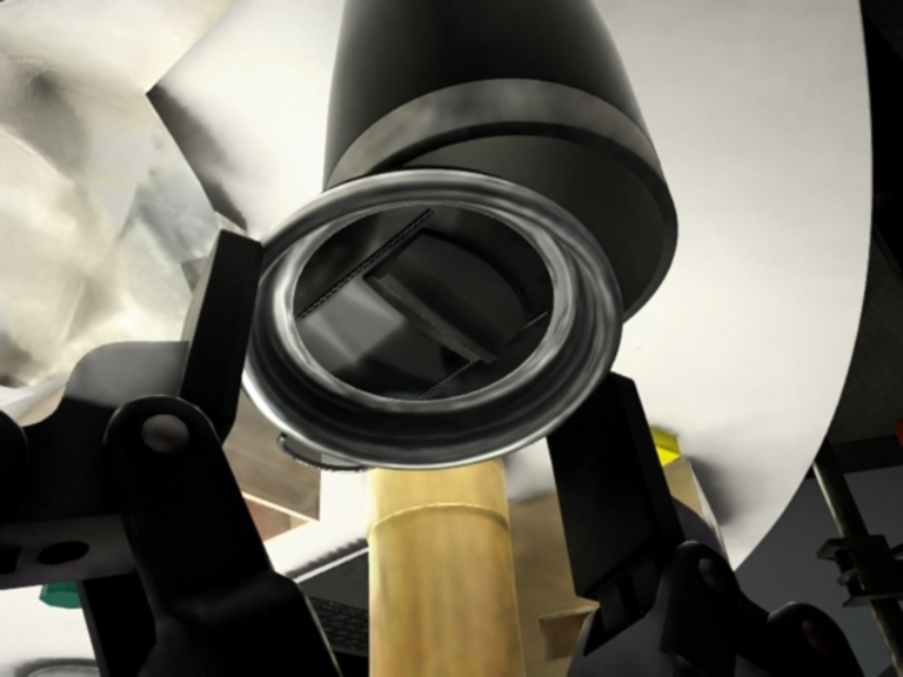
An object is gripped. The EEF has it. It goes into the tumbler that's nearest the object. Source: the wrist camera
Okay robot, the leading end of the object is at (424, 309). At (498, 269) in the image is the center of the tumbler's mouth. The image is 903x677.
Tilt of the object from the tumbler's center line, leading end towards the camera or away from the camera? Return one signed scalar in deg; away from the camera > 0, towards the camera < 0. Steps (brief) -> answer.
Leading end at (424, 309)
10 mm back along its center line: (426, 345)
If it were straight, that would be at (427, 351)
The difference has a component of 5.2 px towards the camera
At about 3.28 px/mm, that's 5.2 / 3.28 = 1.6 mm
Its rear end leans asin(1.6 / 10) = 9° that way, so its leading end points away from the camera
Answer: 9
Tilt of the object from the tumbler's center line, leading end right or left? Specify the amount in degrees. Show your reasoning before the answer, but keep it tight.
Leading end at (424, 309)
10 mm back along its center line: (426, 345)
If it were straight, that would be at (427, 351)
The difference has a component of 0.7 px right
At about 5.49 px/mm, that's 0.7 / 5.49 = 0.1 mm
Its rear end leans asin(0.1 / 10) = 1° that way, so its leading end points left
Answer: left, 1 degree
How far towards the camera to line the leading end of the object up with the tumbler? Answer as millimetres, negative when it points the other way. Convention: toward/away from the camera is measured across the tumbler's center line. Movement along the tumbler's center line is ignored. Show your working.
Leading end at (424, 309), tumbler at (498, 269)
Gap along the axis ≈ 9.5 mm
Pushed straight in, it lands at (422, 271)
Its miss has a component of 5.1 px towards the camera
Scale that way ≈ 3.38 px/mm
Offset = 5.1 / 3.38 = 1.5 mm
Answer: -1.5
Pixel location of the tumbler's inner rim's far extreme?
(501, 363)
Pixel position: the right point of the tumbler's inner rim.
(662, 252)
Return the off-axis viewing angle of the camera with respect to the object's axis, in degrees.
41 degrees
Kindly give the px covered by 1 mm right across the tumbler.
5.0
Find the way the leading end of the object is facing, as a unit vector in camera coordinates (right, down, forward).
[-0.07, -0.69, 0.72]
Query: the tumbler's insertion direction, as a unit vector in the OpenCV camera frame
[-0.07, -0.79, 0.60]
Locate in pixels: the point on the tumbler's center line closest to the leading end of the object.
(503, 306)
